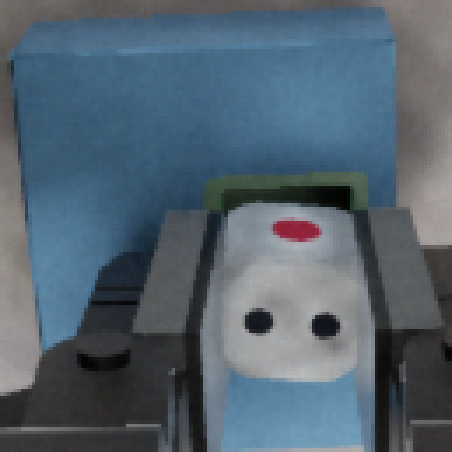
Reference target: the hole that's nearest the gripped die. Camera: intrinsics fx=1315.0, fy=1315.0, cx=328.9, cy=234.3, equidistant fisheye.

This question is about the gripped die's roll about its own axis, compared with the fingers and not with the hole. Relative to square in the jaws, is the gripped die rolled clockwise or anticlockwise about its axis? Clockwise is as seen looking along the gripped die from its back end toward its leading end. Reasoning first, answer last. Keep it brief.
Across its leading end, its midline runs from (224, 256) to (355, 264)
Square in the fingers, that would run from (224, 262) to (355, 259)
So it's rolled about 6° clockwise
So: clockwise
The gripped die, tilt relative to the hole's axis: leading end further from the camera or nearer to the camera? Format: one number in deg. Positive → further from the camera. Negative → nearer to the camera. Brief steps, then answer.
Leading end at (289, 260)
10 mm back along its center line: (291, 301)
If it were straight, that would be at (291, 293)
The difference has a component of 7.5 px further from the camera
At about 7.8 px/mm, that's 7.5 / 7.8 = 1.0 mm
Its back end leans asin(1.0 / 10) = 6° that way, so its leading end points nearer to the camera
So: -6
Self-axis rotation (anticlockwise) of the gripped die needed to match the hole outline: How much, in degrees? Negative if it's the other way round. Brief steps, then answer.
Across its leading end, its midline runs from (224, 256) to (355, 264)
Matched to the hole, that would run from (224, 263) to (355, 258)
So it's rolled about 6° clockwise
So: 6
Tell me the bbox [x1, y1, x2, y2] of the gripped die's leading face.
[220, 197, 361, 321]
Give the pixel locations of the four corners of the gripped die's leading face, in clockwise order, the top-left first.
(228, 197), (361, 206), (348, 321), (220, 313)
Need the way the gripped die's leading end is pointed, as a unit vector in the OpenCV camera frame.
[-0.04, -0.45, 0.89]
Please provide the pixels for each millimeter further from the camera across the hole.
7.4
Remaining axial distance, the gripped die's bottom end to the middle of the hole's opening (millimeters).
3.2 mm
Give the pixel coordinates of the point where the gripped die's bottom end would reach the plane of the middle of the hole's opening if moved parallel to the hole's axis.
(289, 251)
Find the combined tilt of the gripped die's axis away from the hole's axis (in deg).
6°
